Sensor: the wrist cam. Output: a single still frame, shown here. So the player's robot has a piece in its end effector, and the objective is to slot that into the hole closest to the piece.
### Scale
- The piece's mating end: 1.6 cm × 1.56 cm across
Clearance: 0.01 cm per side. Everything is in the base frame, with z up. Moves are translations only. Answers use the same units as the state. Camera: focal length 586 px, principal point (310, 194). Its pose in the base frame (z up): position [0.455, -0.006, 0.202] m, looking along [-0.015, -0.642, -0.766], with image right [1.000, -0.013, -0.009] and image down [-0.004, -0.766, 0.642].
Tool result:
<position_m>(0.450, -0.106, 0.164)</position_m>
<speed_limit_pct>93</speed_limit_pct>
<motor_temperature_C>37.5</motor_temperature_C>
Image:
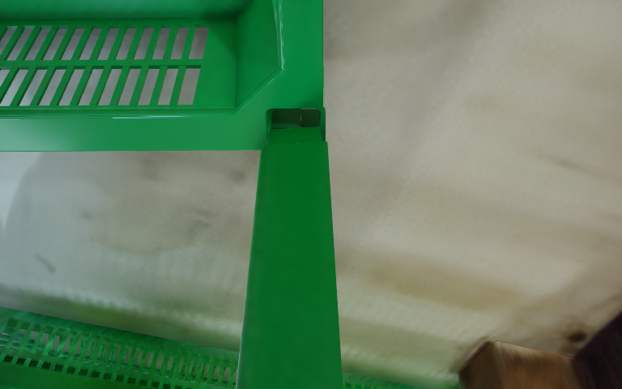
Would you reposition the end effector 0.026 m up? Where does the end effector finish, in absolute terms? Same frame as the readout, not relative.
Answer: (0.450, -0.106, 0.190)

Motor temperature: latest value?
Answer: 37.5 C
